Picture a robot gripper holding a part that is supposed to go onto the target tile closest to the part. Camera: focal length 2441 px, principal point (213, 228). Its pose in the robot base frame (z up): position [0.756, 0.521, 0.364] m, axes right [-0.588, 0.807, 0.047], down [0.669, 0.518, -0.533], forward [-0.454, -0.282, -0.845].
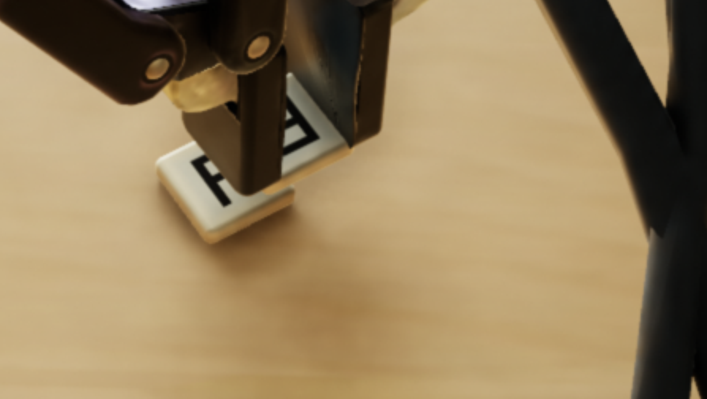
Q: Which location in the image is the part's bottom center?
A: (282, 138)
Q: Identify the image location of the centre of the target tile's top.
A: (225, 174)
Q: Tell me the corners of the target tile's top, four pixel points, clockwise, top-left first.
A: (152, 158), (241, 114), (299, 190), (209, 236)
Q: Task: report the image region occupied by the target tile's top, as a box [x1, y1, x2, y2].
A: [152, 114, 299, 236]
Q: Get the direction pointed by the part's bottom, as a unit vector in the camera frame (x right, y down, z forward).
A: [-0.04, 0.54, 0.84]
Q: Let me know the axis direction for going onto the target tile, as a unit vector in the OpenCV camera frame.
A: [-0.05, 0.53, 0.84]
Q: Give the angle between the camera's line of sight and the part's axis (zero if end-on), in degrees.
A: 35°
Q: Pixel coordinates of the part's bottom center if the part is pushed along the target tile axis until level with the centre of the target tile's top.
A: (279, 160)
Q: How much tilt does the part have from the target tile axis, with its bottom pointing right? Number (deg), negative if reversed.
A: 0
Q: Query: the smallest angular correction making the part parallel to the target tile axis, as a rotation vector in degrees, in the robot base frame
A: [0, 0, 0]
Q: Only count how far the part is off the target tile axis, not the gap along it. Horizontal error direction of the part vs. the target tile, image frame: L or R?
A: R
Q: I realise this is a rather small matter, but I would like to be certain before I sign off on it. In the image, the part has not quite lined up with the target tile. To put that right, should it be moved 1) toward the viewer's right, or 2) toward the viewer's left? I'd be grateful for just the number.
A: 2
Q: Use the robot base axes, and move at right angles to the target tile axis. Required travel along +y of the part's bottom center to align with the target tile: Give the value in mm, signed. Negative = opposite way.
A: -5.8
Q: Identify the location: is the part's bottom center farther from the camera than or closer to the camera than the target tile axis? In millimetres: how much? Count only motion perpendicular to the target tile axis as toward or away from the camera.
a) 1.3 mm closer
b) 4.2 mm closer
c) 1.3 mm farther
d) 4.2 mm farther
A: d
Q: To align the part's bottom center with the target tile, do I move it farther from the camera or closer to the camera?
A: Closer
